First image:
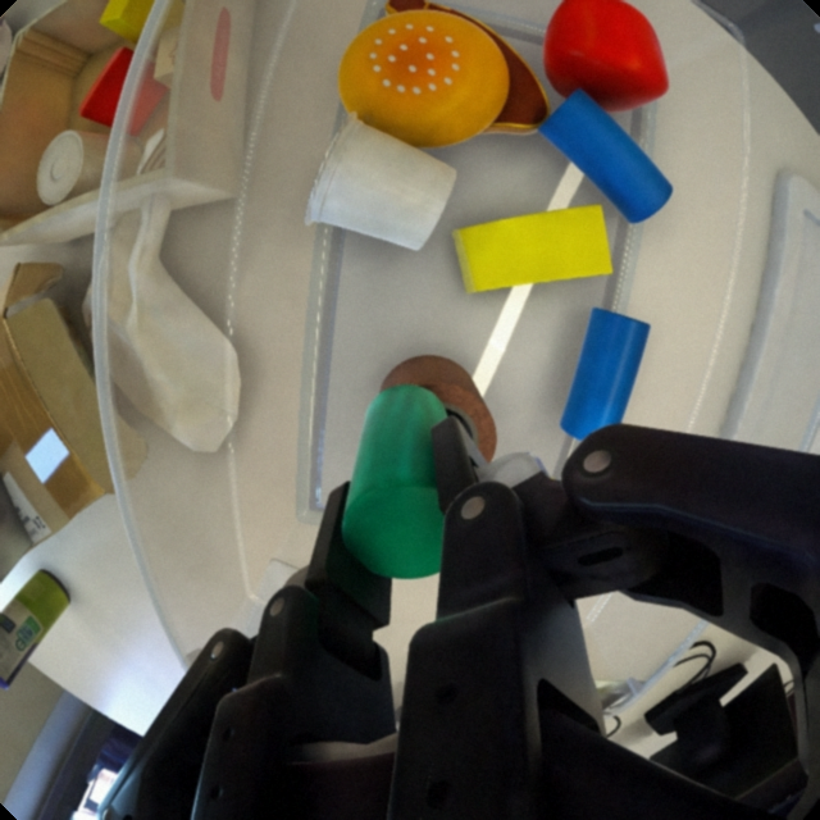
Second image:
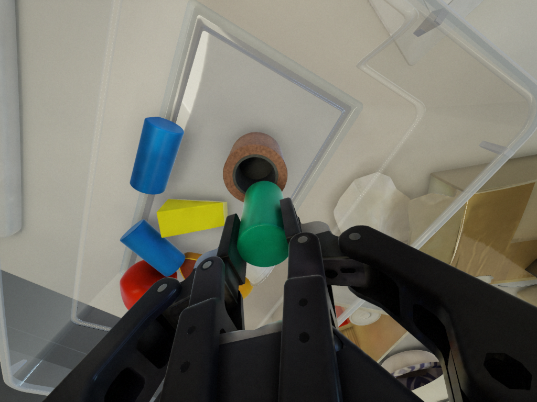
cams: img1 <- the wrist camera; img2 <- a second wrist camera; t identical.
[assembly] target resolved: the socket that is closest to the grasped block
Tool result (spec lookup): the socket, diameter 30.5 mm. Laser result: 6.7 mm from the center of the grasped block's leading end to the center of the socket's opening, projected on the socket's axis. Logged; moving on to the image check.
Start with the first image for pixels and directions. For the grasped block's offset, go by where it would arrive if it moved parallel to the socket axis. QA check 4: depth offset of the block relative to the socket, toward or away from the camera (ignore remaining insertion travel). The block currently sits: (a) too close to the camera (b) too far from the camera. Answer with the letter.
a
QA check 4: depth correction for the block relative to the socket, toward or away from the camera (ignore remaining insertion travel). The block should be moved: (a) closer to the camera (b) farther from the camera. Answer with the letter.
b
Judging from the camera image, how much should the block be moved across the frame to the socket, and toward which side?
10 mm toward the right
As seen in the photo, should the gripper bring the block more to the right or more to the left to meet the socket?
It should bring it more to the right.
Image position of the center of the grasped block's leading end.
(406, 422)
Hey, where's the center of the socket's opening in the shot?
(433, 444)
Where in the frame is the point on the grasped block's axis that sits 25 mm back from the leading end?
(406, 456)
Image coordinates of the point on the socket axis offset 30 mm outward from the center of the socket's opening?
(438, 486)
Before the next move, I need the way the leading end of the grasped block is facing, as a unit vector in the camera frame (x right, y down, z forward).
[-0.01, -0.37, 0.93]
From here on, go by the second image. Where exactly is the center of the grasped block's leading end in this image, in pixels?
(263, 197)
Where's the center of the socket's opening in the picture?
(255, 176)
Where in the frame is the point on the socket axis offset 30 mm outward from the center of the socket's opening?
(254, 194)
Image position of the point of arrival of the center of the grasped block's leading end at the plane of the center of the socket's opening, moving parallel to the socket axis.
(263, 193)
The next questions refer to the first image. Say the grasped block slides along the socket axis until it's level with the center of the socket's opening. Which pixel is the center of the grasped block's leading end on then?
(406, 415)
